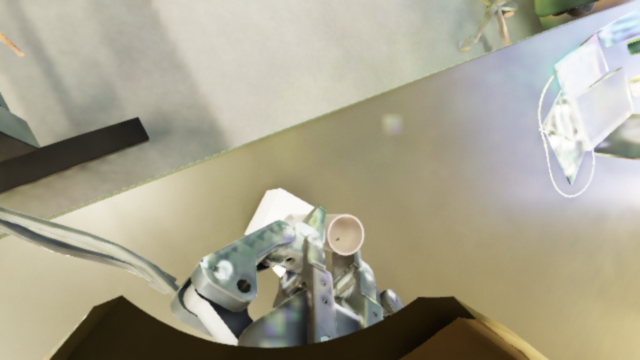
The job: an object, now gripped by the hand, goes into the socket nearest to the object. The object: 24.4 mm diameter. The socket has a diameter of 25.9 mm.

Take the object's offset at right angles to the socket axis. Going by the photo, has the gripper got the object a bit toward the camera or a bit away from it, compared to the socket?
A bit toward the camera, 3 mm.
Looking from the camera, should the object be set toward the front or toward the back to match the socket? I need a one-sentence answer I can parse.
It should be set toward the back.
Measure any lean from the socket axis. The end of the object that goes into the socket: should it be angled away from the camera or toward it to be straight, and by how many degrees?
Toward the camera, 7°
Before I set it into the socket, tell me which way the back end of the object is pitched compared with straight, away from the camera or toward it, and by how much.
Toward the camera by 7°
